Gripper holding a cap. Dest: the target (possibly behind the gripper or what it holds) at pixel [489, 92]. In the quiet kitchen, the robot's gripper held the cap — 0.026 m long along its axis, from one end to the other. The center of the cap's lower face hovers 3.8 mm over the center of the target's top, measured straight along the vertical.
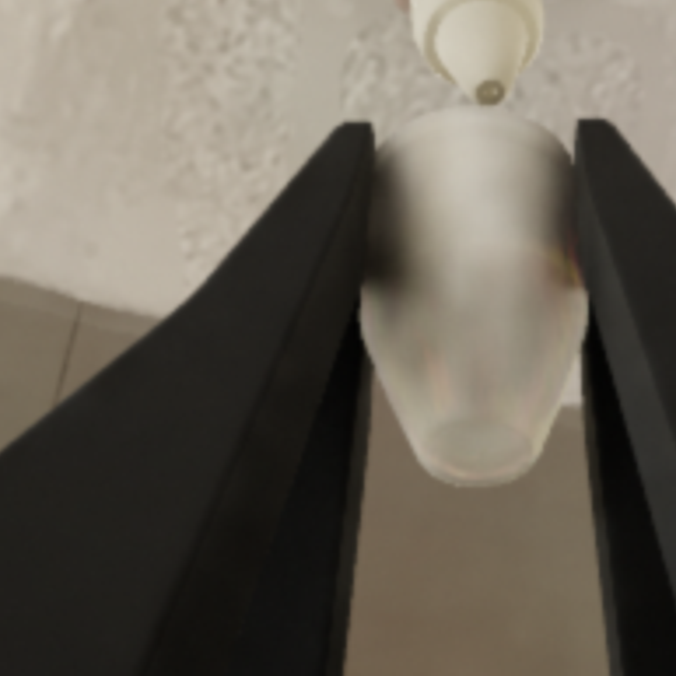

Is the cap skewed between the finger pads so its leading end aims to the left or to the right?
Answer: left
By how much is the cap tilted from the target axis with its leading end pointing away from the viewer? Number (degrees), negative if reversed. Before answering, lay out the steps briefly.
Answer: Leading end at (470, 183)
20 mm back along its center line: (476, 383)
If it were straight, that would be at (482, 349)
The difference has a component of 35.9 px away from the viewer
At about 10.33 px/mm, that's 35.9 / 10.33 = 3.5 mm
Its back end leans asin(3.5 / 20) = 10° that way, so its leading end points toward the viewer
Answer: -10
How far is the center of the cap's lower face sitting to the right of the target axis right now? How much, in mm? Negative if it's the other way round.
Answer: -2.6
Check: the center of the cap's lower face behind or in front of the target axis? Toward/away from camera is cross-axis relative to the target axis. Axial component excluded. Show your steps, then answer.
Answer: Leading end at (470, 183), target at (489, 92)
Gap along the axis ≈ 3.8 mm
Pushed straight on, it lands at (468, 157)
Its miss has a component of 62.5 px away from the viewer
Scale that way ≈ 9.14 px/mm
Offset = 62.5 / 9.14 = 6.8 mm
Answer: behind
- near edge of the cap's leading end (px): (461, 104)
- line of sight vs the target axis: 33°
